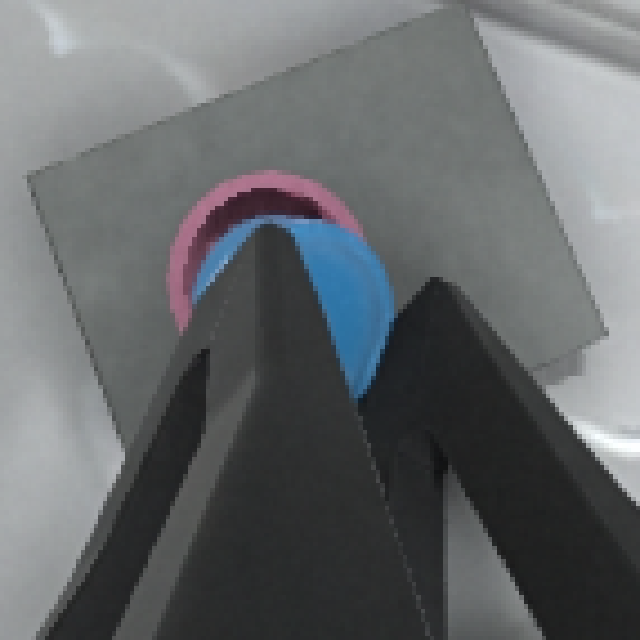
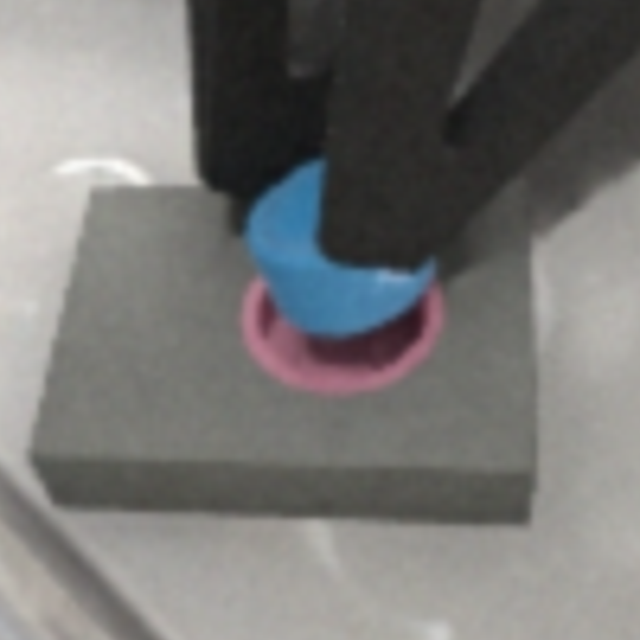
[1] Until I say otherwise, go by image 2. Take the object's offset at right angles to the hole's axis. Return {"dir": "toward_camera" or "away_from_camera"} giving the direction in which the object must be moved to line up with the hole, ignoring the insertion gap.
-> {"dir": "toward_camera"}

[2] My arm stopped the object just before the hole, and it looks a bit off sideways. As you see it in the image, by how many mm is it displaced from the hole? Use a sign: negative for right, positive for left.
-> -1.9 mm

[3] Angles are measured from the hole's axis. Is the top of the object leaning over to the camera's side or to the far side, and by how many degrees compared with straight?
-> To the far side, 11.0 degrees.

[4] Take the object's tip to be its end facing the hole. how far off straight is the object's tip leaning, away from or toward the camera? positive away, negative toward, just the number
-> -11.0°

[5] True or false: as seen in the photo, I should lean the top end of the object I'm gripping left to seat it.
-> False
